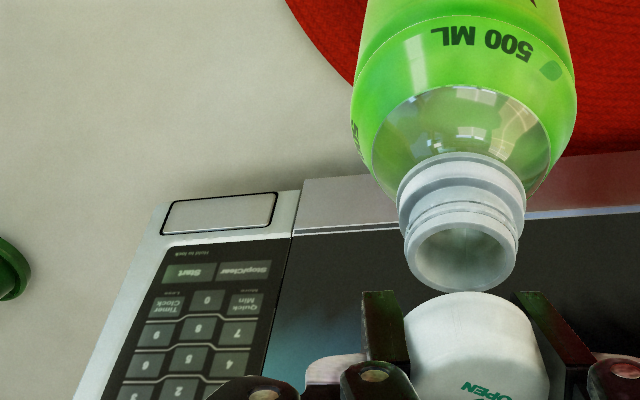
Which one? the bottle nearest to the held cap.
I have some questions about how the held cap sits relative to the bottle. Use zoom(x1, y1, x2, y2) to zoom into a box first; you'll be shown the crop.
zoom(310, 130, 580, 400)
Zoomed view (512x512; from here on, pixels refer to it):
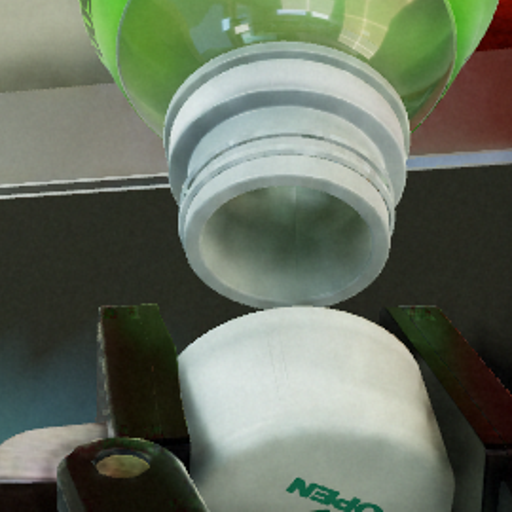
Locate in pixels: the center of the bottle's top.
(285, 247)
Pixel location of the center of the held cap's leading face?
(286, 402)
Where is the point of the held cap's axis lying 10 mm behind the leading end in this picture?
(301, 471)
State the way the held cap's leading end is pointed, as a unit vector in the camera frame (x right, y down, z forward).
[0.00, -0.57, 0.82]
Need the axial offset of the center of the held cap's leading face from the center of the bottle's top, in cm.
2.53 cm
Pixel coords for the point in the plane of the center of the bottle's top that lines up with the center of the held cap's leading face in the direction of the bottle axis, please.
(285, 236)
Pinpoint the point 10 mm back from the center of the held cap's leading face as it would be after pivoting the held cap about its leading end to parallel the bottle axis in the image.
(286, 478)
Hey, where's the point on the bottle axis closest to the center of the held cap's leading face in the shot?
(285, 413)
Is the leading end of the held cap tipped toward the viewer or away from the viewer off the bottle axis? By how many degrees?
Away, 7°
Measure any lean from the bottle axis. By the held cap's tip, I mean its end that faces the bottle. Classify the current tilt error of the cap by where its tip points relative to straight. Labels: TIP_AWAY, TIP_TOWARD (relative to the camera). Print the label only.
TIP_AWAY
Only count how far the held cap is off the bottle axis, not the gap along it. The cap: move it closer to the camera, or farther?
Farther
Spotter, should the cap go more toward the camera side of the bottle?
No
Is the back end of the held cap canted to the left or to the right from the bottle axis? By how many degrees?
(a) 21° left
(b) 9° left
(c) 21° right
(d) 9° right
d
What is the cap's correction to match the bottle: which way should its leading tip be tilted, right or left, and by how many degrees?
Right, 9 degrees
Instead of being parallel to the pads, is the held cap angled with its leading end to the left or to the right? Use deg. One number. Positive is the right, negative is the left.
0
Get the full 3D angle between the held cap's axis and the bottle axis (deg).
11°
